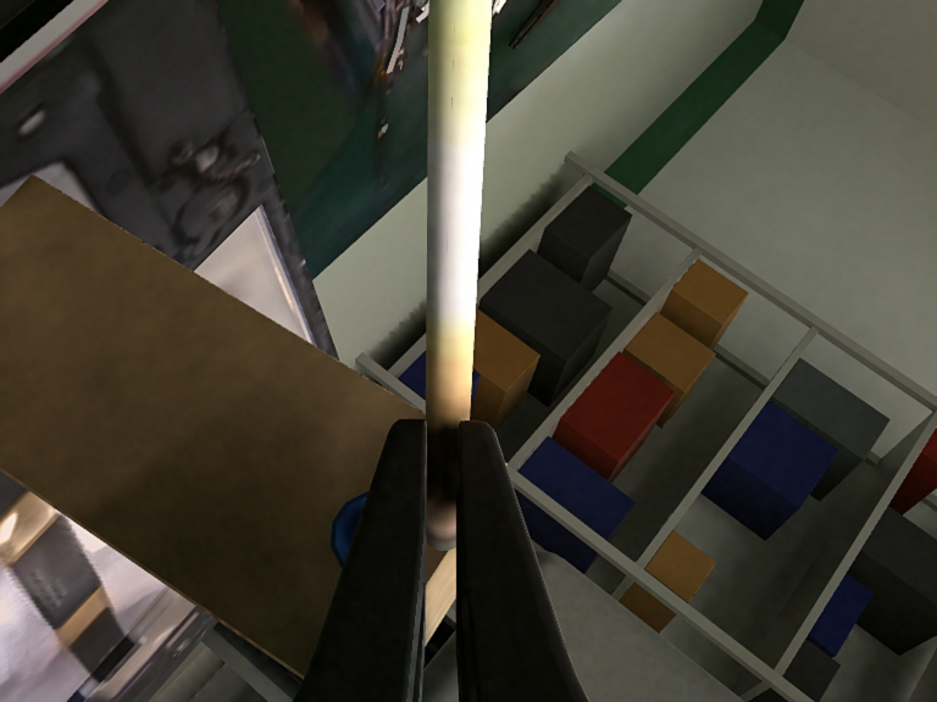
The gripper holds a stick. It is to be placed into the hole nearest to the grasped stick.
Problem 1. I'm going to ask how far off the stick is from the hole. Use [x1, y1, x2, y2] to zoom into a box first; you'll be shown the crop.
[260, 292, 670, 702]
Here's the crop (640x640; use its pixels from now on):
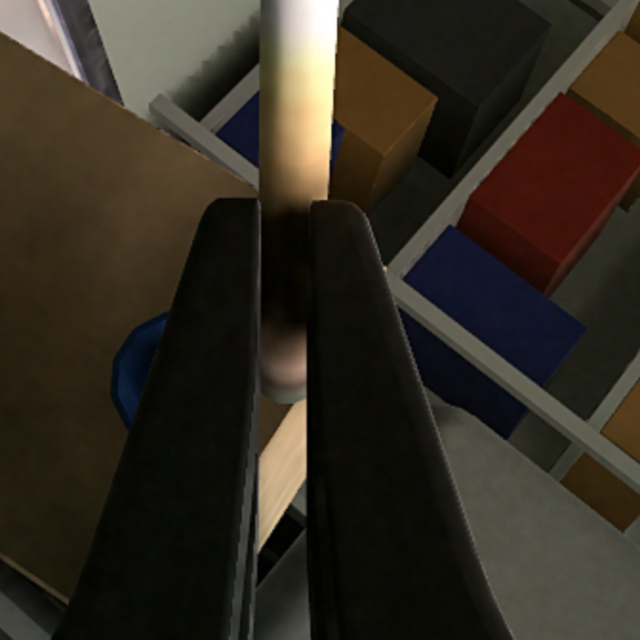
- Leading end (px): (287, 378)
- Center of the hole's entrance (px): (181, 379)
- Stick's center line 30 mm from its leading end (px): (296, 92)
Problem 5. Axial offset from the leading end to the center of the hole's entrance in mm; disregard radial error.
Unclear from nearly end-on: roughly 0 to 11 mm. A side view would help.
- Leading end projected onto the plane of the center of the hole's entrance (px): (288, 389)
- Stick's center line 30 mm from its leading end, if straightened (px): (280, 265)
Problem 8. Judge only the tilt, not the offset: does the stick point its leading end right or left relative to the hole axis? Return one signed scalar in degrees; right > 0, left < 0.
-2
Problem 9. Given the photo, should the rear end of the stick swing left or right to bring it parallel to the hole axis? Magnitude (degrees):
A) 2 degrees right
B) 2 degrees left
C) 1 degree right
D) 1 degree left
B
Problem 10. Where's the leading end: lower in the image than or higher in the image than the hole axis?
Lower
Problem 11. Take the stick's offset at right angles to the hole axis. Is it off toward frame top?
No
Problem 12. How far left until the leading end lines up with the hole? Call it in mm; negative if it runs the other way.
8.3
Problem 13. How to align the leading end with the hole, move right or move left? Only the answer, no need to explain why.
Left
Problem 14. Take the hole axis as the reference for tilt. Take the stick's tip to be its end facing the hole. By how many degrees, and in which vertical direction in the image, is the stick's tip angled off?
24° down
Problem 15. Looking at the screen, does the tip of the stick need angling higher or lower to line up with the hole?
Higher
